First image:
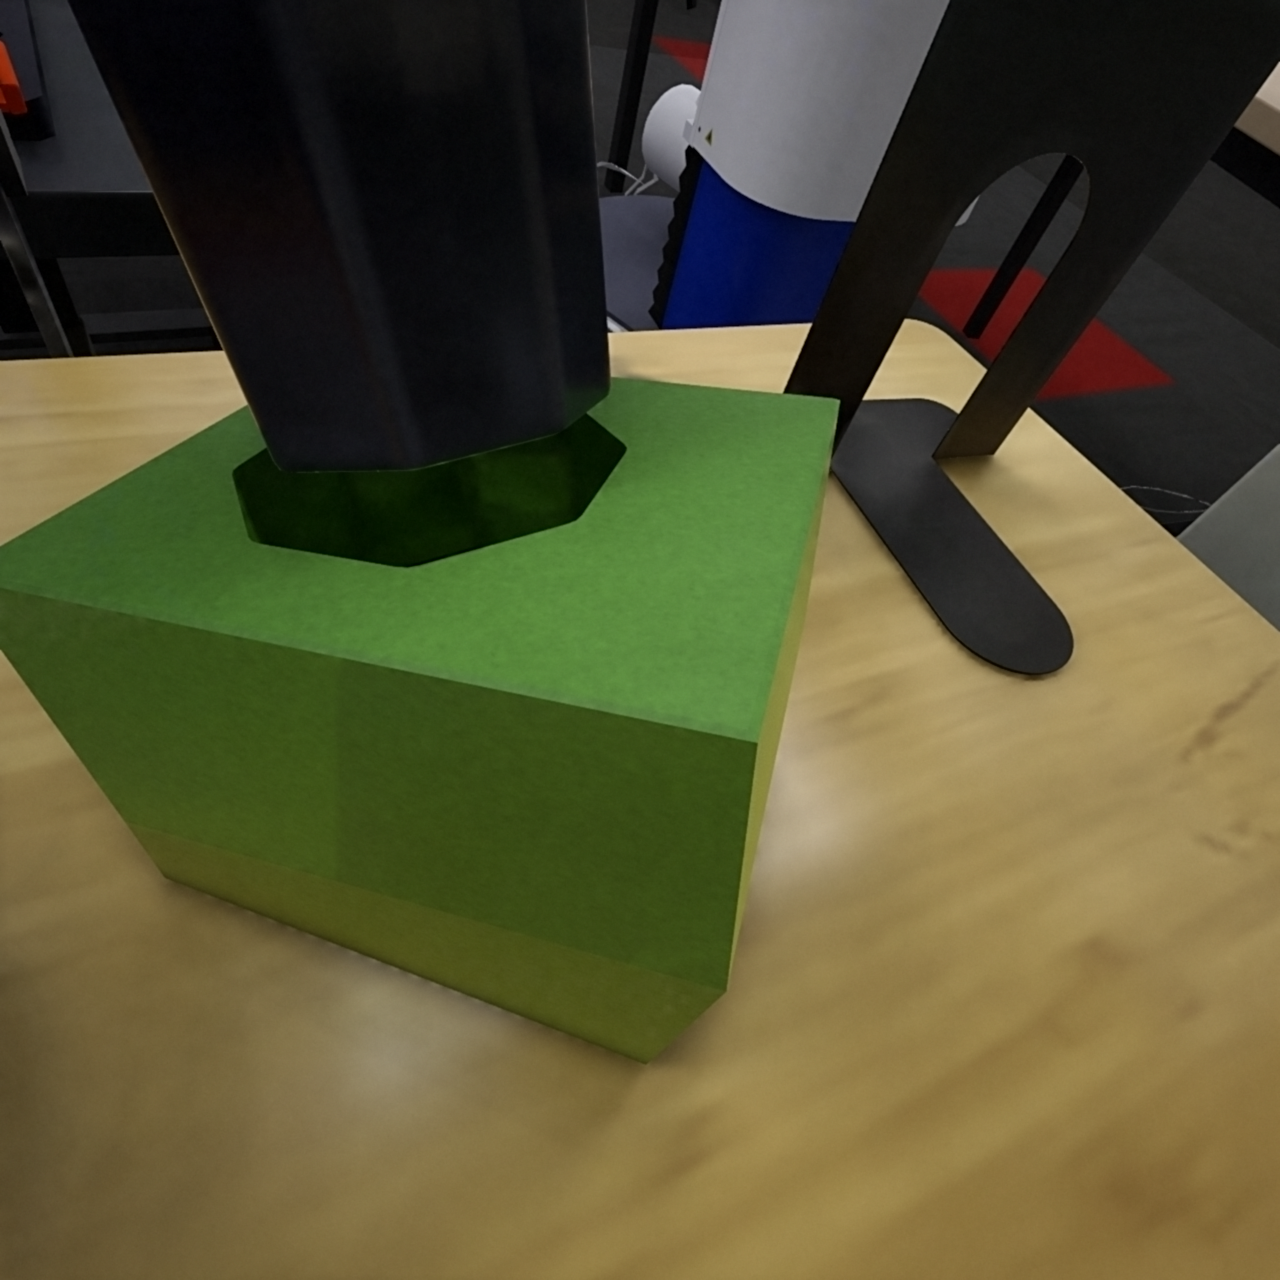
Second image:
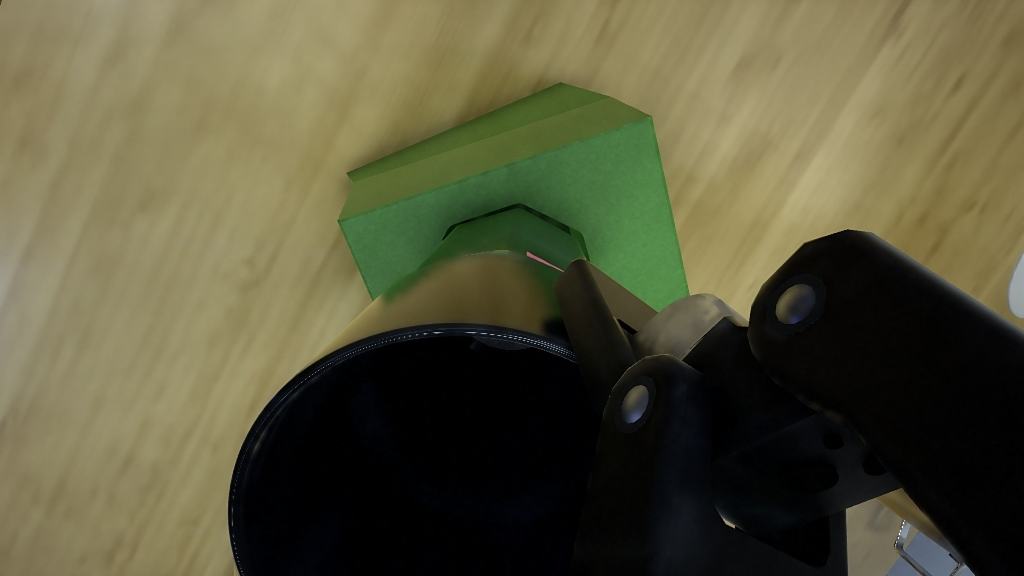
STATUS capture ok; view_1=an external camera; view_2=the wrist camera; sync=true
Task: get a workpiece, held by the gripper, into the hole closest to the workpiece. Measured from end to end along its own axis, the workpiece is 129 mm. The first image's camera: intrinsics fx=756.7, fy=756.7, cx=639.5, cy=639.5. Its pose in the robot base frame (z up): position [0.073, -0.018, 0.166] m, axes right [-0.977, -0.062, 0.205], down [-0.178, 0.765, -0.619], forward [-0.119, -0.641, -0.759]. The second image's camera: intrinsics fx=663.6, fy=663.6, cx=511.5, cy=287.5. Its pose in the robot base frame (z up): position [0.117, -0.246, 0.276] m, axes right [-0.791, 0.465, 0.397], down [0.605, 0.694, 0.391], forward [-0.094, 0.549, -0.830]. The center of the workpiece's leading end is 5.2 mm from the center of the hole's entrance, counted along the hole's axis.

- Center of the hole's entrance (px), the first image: x=433, y=459
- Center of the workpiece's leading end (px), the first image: x=442, y=420
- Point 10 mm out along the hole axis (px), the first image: x=421, y=399
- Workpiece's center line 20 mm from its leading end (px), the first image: x=408, y=286
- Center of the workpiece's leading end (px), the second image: x=511, y=287
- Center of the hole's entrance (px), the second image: x=510, y=291
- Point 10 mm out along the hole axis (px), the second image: x=514, y=302
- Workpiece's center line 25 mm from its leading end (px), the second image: x=506, y=314
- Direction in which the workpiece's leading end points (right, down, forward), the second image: [0.05, -0.32, 0.94]
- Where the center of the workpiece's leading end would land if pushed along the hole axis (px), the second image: x=509, y=281
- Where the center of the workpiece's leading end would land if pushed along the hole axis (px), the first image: x=447, y=450
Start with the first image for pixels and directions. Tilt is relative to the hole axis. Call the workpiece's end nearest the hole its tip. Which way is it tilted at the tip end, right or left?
right
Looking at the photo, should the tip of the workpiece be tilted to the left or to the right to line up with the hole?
To the left.
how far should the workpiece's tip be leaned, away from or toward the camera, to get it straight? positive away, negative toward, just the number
+10°
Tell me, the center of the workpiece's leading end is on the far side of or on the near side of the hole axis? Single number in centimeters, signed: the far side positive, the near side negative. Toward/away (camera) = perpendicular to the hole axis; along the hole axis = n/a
+0.3
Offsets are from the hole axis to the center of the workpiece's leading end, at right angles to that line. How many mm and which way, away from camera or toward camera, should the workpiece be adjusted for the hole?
3 mm toward the camera.
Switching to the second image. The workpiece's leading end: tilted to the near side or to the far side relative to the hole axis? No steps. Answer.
Far side
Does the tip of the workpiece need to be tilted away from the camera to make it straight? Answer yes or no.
no
